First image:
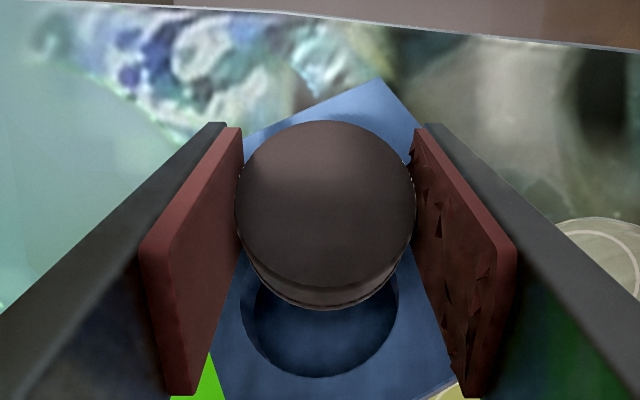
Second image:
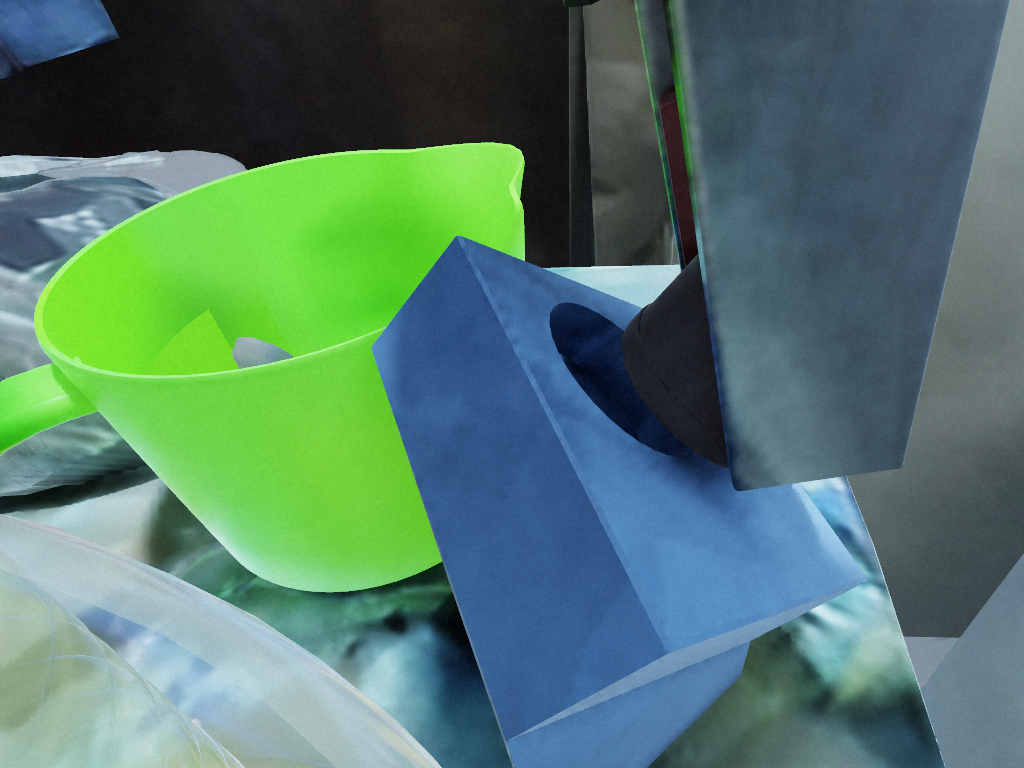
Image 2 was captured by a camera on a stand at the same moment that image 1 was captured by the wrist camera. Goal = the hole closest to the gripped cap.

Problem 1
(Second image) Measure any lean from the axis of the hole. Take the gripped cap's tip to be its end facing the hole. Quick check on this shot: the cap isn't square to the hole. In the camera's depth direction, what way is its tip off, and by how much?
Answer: Away from the camera, 10.1°
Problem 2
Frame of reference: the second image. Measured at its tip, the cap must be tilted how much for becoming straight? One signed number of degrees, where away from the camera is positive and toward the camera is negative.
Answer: -10.1°
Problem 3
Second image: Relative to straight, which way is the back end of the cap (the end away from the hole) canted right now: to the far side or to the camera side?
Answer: Camera side
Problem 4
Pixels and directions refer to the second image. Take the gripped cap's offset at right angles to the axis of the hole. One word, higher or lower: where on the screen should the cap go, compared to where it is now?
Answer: higher
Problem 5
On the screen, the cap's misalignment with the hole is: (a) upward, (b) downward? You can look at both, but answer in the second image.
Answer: (b) downward
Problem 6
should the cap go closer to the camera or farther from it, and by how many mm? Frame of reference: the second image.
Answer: closer to the camera, 5.3 mm
